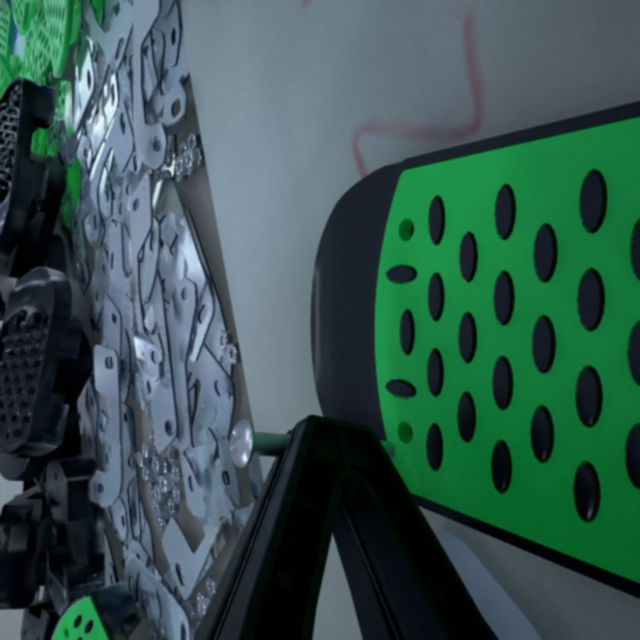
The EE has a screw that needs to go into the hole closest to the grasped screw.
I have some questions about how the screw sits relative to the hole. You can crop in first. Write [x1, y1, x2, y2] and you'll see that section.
[220, 340, 460, 580]
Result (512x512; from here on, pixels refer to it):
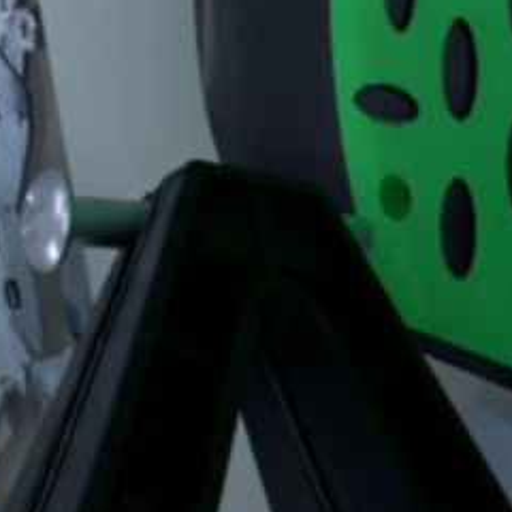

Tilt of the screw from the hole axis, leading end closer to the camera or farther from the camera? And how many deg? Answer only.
closer, 3°

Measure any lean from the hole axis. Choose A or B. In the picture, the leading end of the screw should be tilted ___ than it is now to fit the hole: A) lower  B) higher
B

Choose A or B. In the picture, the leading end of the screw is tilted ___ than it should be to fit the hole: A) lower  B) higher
A
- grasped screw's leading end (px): (361, 238)
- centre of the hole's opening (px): (395, 197)
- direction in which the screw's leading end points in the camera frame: [0.87, 0.15, 0.47]
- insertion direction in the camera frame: [0.83, -0.03, 0.56]
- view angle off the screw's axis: 55°
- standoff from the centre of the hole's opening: 4.5 mm
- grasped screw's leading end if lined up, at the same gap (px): (356, 204)
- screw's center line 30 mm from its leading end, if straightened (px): (55, 297)
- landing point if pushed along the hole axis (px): (399, 231)
